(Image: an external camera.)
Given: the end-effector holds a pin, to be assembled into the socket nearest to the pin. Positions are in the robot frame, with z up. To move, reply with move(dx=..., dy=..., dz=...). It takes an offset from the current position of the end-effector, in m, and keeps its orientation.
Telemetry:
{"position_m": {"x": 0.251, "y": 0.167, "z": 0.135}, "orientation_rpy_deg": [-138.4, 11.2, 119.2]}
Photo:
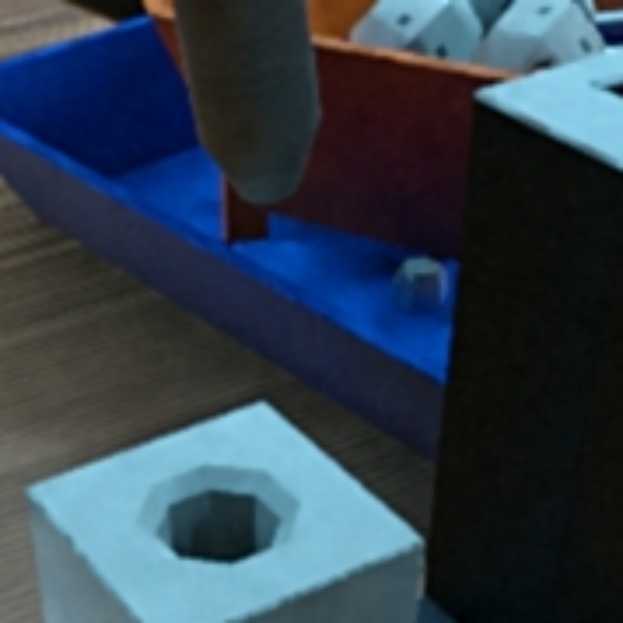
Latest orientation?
[-138.4, 11.2, 119.2]
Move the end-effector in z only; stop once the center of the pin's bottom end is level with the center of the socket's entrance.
move(dx=0.000, dy=0.000, dz=-0.028)
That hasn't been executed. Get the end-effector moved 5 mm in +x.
move(dx=0.005, dy=0.000, dz=0.000)
